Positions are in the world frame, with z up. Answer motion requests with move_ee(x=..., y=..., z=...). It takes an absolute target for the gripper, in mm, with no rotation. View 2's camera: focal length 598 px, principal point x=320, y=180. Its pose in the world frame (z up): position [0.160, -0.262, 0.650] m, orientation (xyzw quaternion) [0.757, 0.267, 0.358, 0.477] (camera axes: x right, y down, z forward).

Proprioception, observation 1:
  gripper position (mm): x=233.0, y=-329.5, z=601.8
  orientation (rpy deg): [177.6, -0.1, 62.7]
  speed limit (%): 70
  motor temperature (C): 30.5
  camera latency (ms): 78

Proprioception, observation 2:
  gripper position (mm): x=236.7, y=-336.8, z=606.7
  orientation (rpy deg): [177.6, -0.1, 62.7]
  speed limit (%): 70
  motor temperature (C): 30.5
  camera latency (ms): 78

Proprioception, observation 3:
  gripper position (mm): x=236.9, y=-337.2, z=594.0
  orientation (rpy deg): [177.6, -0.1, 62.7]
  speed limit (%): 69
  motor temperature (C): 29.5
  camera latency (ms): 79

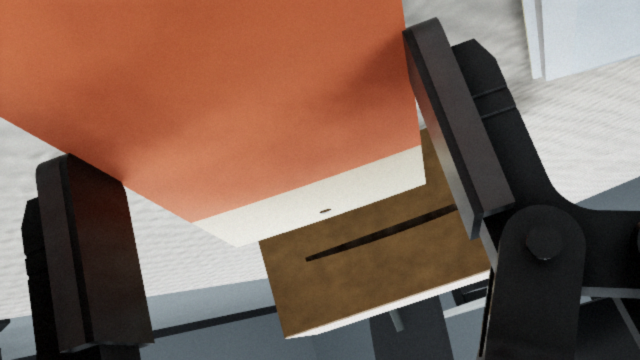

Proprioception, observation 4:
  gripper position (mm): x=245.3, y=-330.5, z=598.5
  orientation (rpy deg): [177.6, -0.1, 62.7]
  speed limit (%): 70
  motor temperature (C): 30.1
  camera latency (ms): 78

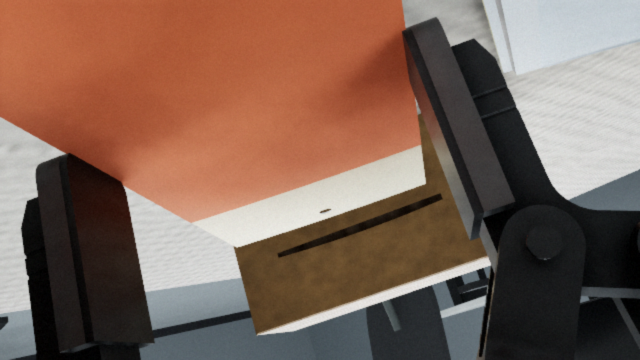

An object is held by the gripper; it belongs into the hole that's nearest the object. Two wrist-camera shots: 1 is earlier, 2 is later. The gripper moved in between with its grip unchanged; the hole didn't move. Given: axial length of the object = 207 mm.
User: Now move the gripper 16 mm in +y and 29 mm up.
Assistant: move_ee(x=245.3, y=-314.5, z=627.5)

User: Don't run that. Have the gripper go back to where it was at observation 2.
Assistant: move_ee(x=236.7, y=-336.8, z=606.7)

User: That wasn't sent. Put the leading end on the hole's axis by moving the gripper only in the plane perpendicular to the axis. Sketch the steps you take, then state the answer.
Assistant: Now at x=245.3, y=-330.5, z=598.5
Move by x=0.0, y=0.1, z=-0.2
x: 245.3 + 0.0 = 245.3
y: -330.5 + 0.1 = -330.4
z: 598.5 - 0.2 = 598.3
Answer: move_ee(x=245.3, y=-330.4, z=598.3)
